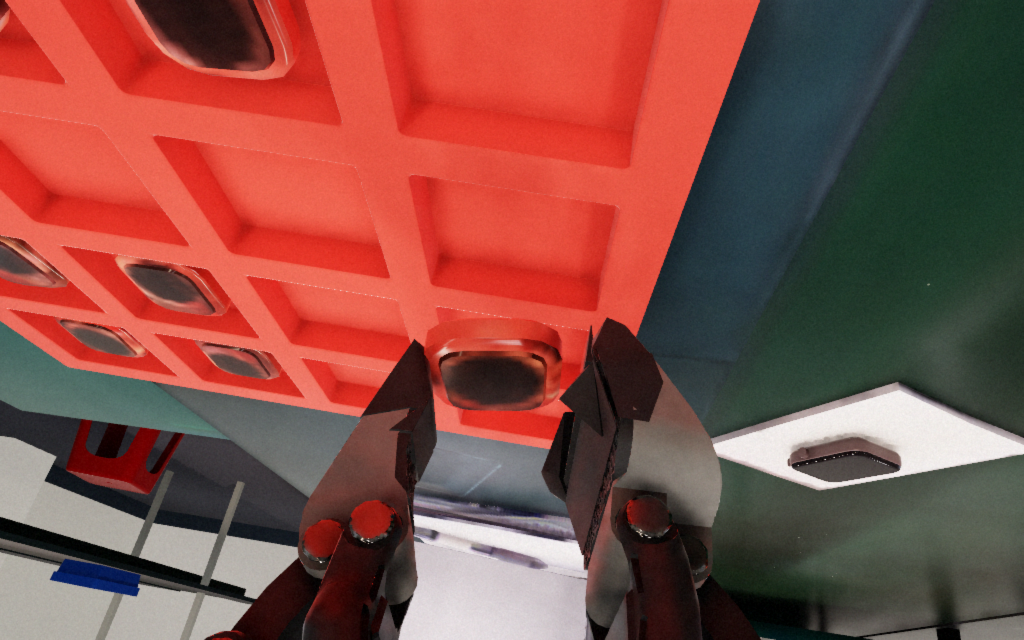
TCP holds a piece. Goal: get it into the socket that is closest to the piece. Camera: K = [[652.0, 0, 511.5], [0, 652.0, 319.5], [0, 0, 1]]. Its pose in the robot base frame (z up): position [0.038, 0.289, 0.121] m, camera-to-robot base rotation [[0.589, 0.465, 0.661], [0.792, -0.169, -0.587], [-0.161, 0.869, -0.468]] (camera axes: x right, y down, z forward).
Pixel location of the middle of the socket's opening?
[512, 252]
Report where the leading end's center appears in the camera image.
[495, 351]
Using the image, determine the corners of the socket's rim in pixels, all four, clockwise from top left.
[408, 174], [627, 206], [595, 312], [426, 286]
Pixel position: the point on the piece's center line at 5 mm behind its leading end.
[494, 369]
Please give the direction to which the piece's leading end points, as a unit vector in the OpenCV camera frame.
[0.02, -0.86, 0.51]
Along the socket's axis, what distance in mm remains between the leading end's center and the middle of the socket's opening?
30.0 mm
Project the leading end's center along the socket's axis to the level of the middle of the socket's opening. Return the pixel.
[514, 253]
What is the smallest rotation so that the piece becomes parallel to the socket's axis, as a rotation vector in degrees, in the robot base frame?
[8, -3, 0]
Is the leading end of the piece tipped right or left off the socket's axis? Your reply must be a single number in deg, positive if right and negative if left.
-8
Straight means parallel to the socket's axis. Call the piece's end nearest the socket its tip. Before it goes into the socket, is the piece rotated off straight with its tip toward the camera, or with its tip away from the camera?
It's rotated with its tip away from the camera.
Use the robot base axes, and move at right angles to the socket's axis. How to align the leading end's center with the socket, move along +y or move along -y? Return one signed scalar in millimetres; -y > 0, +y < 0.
-0.2
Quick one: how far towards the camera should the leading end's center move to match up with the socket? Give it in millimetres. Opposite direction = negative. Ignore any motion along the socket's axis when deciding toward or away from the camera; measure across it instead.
0.7
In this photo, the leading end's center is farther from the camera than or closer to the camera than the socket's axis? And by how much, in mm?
0.7 mm farther
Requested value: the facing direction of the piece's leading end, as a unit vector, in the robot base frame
[-0.06, -0.14, -0.99]
